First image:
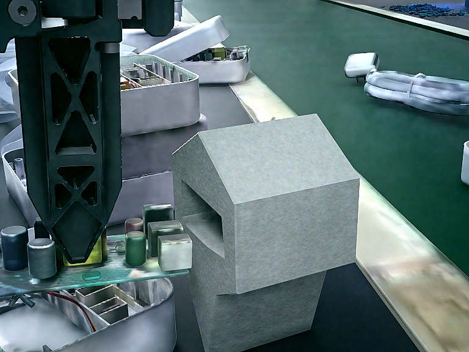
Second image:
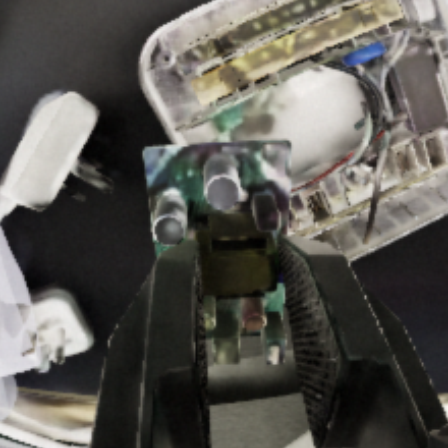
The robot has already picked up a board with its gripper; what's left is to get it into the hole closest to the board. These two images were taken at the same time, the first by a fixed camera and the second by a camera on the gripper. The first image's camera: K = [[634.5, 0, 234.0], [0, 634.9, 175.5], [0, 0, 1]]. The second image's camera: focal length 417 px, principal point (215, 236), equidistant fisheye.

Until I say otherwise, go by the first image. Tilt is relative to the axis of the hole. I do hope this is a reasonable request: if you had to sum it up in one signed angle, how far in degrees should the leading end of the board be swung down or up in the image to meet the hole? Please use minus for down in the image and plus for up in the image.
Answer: +7°

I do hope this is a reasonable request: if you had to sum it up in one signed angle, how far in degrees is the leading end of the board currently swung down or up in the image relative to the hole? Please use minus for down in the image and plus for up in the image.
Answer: -7°
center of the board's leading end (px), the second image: (226, 351)
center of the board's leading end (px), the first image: (181, 237)

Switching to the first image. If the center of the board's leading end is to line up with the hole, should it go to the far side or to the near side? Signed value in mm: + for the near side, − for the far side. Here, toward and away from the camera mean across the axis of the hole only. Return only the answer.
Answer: -1.4

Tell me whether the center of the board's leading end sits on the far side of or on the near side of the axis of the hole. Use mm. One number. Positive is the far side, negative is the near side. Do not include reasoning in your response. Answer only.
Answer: -1.4
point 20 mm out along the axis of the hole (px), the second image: (233, 332)

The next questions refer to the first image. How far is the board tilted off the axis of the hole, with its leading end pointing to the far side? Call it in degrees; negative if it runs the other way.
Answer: -6

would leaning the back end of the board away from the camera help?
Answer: no
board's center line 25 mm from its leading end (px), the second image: (224, 286)
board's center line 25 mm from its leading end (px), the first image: (109, 244)
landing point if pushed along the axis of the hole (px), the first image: (205, 232)
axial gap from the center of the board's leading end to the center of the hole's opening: 9.4 mm
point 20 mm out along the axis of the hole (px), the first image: (148, 230)
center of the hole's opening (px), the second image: (244, 379)
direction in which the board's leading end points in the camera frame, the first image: [0.95, -0.07, 0.29]
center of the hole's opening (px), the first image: (201, 218)
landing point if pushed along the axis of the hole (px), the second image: (231, 372)

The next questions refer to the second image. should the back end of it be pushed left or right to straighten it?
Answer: left

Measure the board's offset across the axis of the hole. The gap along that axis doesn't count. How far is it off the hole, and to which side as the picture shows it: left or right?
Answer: 3.2 mm to the left

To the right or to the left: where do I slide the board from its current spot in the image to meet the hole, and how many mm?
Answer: To the right, 3.2 mm
